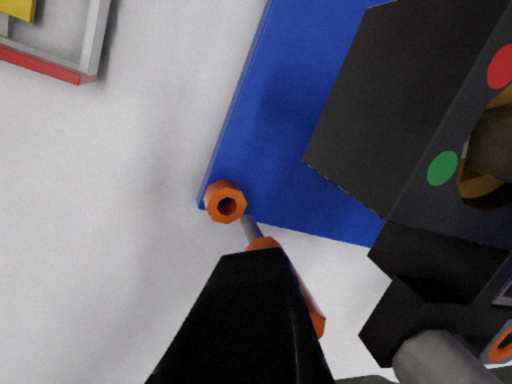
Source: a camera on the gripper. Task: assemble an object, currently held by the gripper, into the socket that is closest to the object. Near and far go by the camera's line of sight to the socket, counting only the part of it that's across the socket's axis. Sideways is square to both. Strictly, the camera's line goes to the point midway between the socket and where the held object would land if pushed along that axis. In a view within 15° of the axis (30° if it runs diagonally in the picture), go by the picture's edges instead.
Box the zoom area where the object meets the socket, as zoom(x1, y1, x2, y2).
zoom(180, 170, 280, 270)
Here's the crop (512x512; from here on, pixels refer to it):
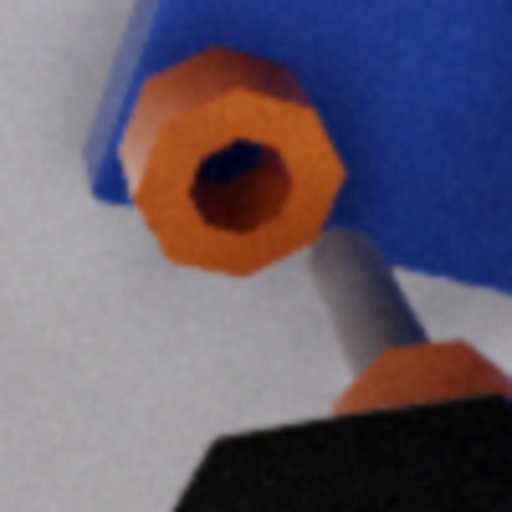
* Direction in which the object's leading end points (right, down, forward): [-0.27, -0.39, 0.88]
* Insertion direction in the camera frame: [-0.29, -0.40, 0.87]
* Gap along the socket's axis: 13.1 mm
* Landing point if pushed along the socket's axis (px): (300, 180)
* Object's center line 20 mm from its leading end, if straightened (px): (395, 361)

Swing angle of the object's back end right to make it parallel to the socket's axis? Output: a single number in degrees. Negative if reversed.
1

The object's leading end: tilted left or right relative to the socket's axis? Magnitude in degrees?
Right, 1 degree

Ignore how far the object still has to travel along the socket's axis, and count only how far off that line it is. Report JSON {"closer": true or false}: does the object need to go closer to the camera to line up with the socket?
{"closer": true}

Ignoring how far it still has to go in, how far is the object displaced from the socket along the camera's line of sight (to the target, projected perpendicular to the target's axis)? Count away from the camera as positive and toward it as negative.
+2.2 mm
